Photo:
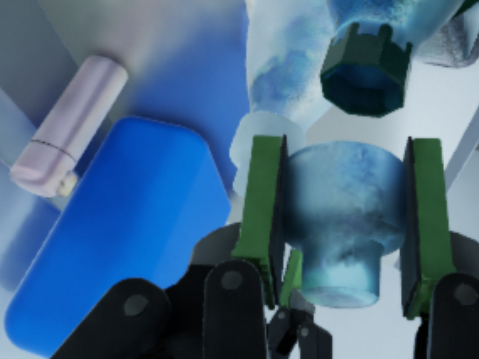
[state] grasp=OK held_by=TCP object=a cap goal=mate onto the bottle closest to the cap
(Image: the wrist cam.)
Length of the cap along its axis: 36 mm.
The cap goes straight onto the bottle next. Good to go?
Not yet. Tilt the cap's tail end 11° to the left, pivoting on its leading end. Move the cap 4.1 mm away from the viewer. Then push it straight on.
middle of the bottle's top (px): [361, 91]
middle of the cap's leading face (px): [344, 170]
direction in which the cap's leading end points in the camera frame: [0.09, -0.84, 0.53]
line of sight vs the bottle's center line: 52°
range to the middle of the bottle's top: 15.4 cm
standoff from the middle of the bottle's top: 32.4 mm
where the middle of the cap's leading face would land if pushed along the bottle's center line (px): [366, 84]
